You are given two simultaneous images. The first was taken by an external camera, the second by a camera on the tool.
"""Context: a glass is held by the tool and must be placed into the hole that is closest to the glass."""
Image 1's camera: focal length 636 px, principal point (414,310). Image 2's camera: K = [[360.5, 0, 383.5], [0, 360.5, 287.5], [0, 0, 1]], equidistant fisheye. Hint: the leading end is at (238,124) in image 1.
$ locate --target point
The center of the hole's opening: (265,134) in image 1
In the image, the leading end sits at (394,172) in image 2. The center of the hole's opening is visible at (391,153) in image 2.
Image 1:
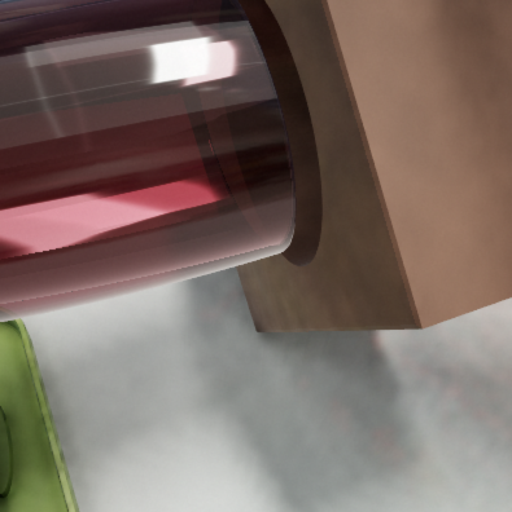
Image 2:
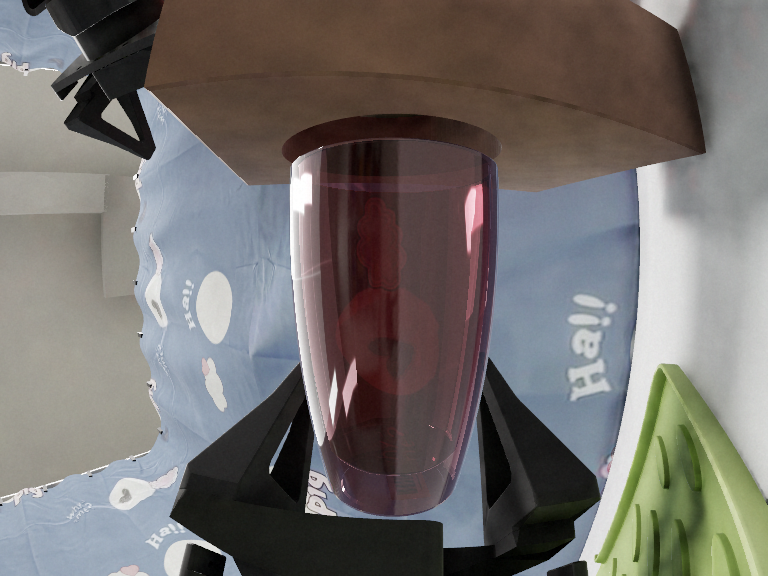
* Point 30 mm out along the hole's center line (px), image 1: (156,153)
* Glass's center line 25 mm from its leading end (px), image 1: (148,142)
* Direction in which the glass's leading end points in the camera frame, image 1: [0.84, -0.32, 0.44]
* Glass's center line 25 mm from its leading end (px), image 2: (394,239)
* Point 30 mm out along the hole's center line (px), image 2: (393,235)
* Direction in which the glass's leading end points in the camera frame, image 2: [0.00, -1.00, -0.06]
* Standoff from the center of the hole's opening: 6.1 mm
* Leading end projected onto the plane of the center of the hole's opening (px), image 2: (393,157)
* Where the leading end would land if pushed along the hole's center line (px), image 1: (259,120)

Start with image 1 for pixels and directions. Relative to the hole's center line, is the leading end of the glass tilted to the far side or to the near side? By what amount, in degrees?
Far side, 2°

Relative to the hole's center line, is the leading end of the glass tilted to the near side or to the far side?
Far side

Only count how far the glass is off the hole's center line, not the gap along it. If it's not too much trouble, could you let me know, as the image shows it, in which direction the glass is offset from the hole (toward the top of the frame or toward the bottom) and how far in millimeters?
Toward the top of the frame, 4.0 mm

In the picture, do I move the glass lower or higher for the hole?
Move it lower in the picture.

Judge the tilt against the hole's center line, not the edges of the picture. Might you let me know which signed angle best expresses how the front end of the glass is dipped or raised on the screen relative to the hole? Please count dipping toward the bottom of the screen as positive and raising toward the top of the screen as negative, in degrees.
-2°

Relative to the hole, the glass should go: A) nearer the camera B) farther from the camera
A

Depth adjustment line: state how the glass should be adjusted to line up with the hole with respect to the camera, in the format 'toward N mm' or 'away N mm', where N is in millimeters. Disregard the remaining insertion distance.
toward 2.7 mm

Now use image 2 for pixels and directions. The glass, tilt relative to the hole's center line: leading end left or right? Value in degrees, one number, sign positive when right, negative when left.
1

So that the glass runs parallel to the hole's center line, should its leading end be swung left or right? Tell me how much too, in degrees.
Left, 1°
